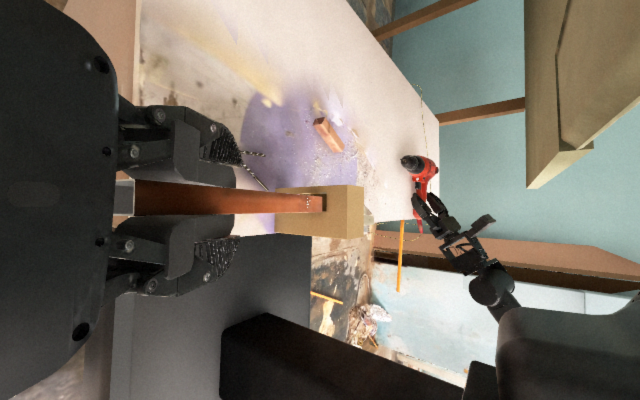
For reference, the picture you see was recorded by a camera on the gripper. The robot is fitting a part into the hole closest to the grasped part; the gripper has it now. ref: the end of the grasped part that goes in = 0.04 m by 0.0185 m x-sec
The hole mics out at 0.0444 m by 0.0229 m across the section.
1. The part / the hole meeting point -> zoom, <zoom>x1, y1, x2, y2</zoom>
<zoom>200, 50, 410, 260</zoom>
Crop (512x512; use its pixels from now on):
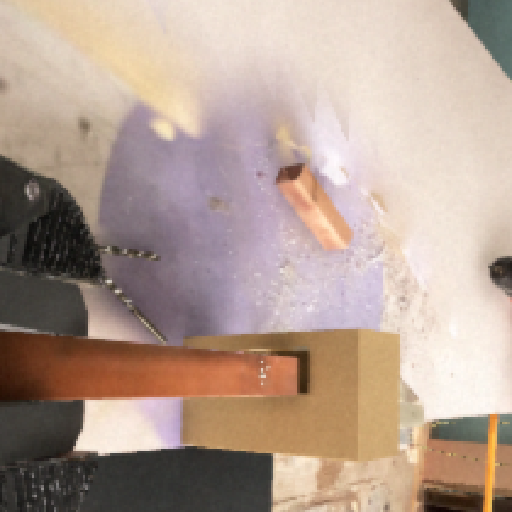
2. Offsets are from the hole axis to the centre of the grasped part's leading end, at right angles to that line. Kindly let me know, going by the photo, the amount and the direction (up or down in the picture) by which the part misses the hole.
Down, 3.1 mm
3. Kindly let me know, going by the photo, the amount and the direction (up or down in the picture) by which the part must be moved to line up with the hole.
Up, 3.1 mm
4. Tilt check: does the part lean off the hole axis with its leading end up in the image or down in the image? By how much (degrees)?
0°
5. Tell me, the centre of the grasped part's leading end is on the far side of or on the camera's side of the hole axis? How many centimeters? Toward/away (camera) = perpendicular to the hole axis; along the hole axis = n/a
Far side, 0.20 cm
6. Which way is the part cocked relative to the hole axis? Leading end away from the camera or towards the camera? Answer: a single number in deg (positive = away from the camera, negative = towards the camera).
8
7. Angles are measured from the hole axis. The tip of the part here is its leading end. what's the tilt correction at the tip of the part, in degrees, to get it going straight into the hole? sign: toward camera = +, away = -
+8°
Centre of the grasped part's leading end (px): [262, 376]
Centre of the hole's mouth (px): [272, 370]
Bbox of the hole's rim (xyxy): [239, 346, 309, 394]
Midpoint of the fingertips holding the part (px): [72, 368]
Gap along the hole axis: 0.55 cm
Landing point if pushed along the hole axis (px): [269, 376]
